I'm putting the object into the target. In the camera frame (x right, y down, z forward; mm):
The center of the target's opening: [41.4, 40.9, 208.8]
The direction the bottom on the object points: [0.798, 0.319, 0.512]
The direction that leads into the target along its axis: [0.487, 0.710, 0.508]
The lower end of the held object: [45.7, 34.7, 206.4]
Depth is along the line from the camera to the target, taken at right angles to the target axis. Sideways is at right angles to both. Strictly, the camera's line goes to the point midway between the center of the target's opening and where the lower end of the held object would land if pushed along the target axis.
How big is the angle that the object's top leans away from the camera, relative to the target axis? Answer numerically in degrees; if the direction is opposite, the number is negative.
-8

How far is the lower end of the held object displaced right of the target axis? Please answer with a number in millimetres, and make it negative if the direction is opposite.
7.0

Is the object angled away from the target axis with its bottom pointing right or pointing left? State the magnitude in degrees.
28° right
